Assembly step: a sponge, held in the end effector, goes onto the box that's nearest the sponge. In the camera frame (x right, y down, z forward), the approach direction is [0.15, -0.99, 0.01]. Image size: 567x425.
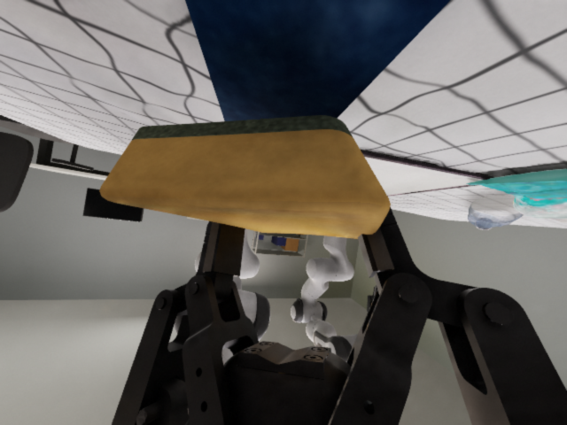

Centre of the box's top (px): (275, 113)
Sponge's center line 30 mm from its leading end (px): (275, 230)
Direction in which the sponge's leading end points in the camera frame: [0.09, -0.98, 0.17]
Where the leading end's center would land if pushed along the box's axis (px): (287, 129)

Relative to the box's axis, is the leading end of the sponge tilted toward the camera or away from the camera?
Away

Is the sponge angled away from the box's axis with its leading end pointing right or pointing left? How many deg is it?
Left, 3°

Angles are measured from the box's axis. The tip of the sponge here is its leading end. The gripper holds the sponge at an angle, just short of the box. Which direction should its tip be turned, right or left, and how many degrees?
Right, 3 degrees

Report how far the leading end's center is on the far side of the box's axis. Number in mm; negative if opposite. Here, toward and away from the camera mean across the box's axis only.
13.8

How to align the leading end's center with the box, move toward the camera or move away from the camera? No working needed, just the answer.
Toward
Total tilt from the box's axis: 10°
